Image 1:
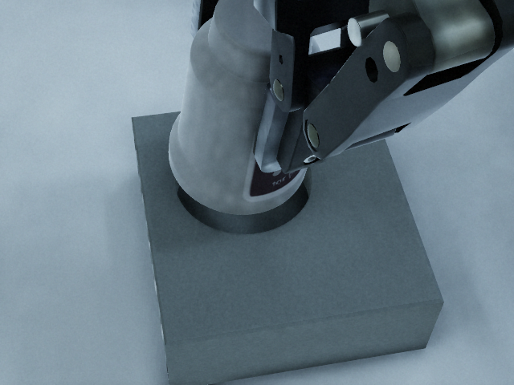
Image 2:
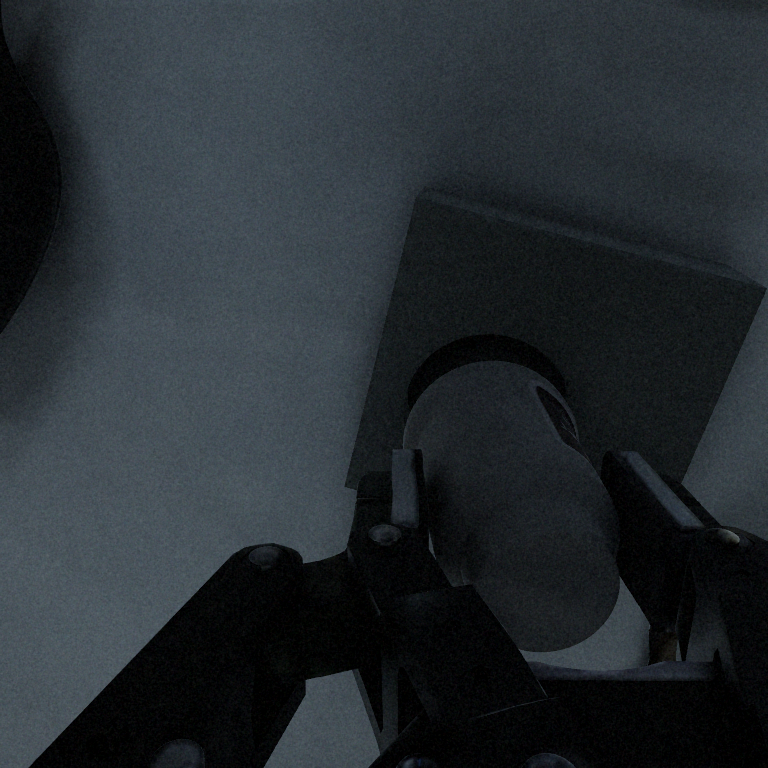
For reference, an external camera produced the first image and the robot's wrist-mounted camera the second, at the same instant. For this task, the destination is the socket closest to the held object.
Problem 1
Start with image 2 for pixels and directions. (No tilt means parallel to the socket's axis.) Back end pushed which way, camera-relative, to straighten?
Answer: Away from the camera.

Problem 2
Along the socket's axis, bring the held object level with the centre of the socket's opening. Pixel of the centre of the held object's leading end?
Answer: (487, 422)

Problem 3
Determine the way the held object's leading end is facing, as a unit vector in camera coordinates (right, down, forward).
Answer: [0.00, -0.30, 0.95]

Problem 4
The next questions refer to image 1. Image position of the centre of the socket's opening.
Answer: (243, 177)

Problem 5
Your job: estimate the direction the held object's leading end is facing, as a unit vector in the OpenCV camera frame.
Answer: [-0.12, 0.51, 0.85]

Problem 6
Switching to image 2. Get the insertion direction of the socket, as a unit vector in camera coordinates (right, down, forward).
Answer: [0.12, -0.34, 0.93]

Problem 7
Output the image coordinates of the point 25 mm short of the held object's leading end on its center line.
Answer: (501, 481)

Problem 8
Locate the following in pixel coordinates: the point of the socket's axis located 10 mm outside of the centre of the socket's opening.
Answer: (486, 428)

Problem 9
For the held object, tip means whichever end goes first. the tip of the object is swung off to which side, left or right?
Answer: left

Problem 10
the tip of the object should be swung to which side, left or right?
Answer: right

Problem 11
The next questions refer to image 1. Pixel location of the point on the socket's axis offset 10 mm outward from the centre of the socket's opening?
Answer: (244, 159)

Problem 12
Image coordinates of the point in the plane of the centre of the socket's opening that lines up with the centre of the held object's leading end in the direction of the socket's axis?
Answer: (237, 180)

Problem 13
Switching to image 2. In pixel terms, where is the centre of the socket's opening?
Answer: (486, 414)

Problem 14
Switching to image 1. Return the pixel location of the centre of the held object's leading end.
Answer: (237, 156)

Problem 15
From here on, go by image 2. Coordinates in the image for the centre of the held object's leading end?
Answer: (487, 441)

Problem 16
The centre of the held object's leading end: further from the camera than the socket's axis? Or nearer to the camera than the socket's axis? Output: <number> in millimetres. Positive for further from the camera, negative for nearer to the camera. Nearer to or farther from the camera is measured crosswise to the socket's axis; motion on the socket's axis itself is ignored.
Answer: +2

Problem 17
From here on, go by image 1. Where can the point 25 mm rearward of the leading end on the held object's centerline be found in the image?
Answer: (246, 112)

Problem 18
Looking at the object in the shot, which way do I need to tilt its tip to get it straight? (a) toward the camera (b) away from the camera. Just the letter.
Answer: a

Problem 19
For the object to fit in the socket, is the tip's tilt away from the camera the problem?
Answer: Yes
